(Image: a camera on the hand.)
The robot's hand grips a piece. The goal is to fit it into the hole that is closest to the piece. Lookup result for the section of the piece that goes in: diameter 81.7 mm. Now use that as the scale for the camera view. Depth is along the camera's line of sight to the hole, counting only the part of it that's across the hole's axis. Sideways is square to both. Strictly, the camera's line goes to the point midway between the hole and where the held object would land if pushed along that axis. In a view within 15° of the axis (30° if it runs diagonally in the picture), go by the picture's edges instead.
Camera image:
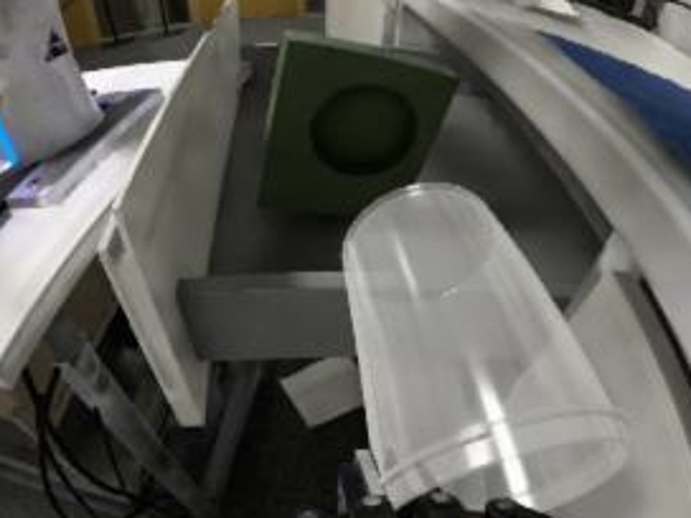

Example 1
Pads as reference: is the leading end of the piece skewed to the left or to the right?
left
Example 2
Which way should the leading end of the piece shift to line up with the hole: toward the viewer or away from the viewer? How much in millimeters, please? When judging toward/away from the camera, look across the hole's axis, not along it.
Can't tell exactly from this view: probably between 14.0 mm away and 24.0 mm away. I'd look again from closer, or from another side.
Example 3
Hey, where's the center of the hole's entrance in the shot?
[364, 132]
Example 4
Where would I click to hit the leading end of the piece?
[420, 247]
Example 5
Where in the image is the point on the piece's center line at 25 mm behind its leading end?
[435, 282]
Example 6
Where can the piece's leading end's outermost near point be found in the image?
[394, 188]
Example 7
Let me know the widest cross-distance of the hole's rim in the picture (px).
109
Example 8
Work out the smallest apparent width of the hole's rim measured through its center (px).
92
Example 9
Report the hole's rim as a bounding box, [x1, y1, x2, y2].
[309, 83, 417, 176]
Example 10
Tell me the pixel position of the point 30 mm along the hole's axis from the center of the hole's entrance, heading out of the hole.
[373, 149]
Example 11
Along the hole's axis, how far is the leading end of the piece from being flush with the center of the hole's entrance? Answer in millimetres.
Can't tell exactly at this size: probably 132 to 171 mm. A closer look would help.
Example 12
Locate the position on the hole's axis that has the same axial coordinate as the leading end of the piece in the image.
[428, 269]
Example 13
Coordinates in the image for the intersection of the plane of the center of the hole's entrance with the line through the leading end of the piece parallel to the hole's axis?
[356, 114]
